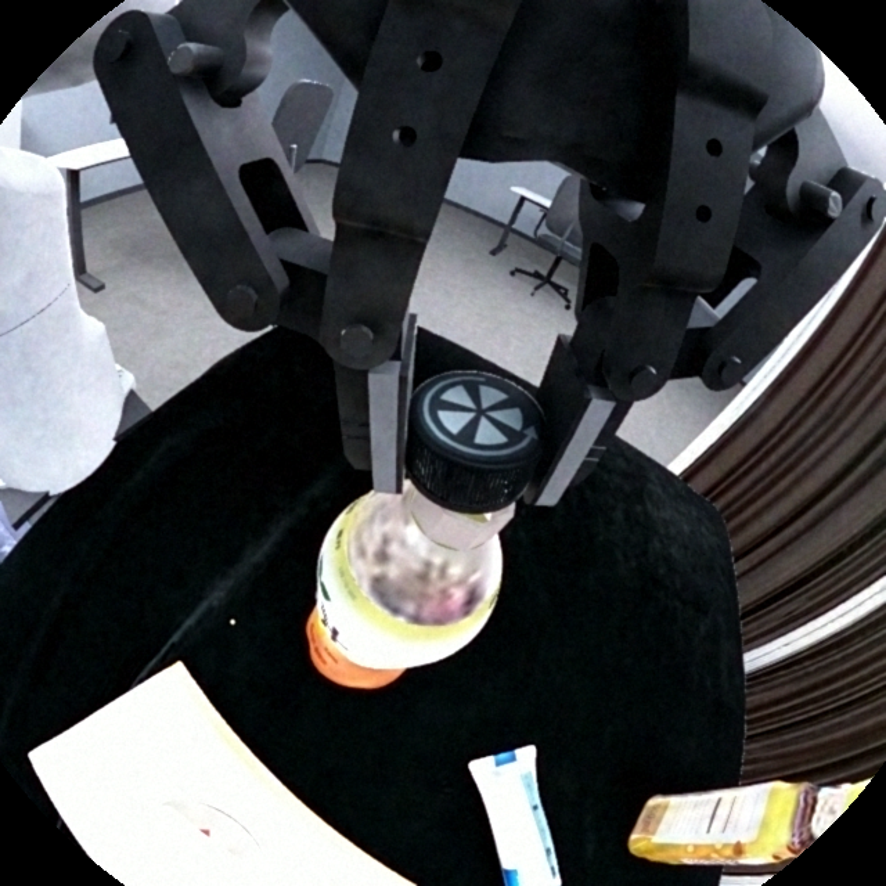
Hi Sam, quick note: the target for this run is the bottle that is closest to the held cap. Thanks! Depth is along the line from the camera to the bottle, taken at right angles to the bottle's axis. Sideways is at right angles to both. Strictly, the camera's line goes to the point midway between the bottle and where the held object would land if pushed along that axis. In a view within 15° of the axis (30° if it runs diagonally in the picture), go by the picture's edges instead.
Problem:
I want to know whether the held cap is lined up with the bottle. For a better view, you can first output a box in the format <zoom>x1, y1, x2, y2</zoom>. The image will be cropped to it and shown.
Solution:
<zoom>360, 350, 560, 550</zoom>
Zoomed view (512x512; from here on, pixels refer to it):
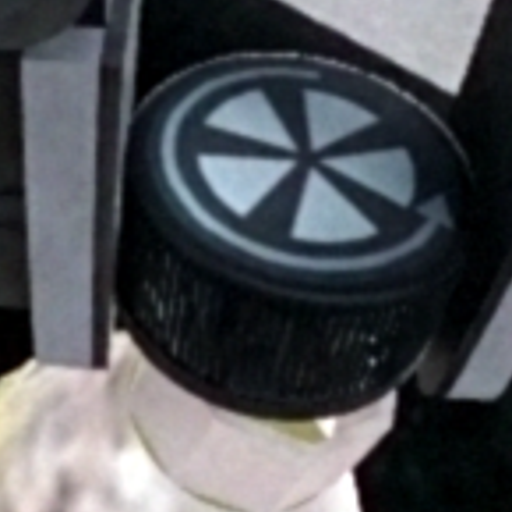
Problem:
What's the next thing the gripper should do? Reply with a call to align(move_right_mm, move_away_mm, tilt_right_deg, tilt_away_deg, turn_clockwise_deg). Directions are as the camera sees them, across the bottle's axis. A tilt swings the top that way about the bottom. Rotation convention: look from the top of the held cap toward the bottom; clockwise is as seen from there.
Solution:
align(4.2, -1.9, 11, 6, 0)
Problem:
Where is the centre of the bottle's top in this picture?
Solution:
(287, 341)
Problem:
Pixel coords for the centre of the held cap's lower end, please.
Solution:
(275, 281)
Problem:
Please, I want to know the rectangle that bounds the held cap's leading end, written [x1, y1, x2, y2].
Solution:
[110, 167, 432, 423]
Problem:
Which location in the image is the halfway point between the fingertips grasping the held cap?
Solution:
(278, 268)
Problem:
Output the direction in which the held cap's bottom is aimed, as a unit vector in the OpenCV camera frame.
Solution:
[-0.13, 0.67, 0.73]
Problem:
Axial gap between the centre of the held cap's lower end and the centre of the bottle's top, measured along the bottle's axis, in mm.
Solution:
4.0 mm
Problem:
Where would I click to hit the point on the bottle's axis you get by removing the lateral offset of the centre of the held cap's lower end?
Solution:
(304, 317)
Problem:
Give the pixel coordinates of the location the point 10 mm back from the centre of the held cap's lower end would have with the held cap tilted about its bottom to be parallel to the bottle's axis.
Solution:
(317, 213)
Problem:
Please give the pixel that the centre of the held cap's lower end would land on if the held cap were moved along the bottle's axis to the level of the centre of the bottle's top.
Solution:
(259, 306)
